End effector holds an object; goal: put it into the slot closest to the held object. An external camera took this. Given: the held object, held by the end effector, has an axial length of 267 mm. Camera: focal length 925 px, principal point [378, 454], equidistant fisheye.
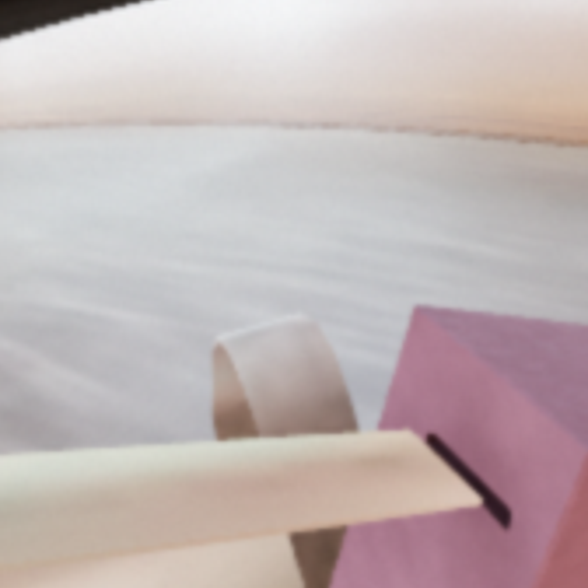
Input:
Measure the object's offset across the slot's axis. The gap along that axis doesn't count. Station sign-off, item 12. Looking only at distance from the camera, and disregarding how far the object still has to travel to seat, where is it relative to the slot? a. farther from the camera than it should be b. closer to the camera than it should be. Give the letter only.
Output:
b
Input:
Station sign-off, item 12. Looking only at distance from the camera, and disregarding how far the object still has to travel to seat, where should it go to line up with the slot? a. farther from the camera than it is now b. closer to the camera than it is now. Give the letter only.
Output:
a
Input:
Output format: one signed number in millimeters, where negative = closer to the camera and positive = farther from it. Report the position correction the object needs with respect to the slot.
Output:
1
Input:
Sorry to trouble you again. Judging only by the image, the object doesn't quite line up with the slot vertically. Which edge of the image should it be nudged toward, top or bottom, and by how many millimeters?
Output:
Bottom, 1 mm
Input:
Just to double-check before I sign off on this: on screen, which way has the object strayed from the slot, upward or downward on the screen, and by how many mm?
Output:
Upward, 1 mm
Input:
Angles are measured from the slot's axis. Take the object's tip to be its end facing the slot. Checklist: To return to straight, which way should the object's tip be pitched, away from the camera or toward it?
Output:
The tip should be pitched 2.5° away from the camera.
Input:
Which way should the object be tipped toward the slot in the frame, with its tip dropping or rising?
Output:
dropping
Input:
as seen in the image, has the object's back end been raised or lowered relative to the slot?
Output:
it's been lowered.
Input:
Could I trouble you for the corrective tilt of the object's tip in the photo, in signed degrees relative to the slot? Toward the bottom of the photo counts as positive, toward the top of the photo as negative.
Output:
+4.6°
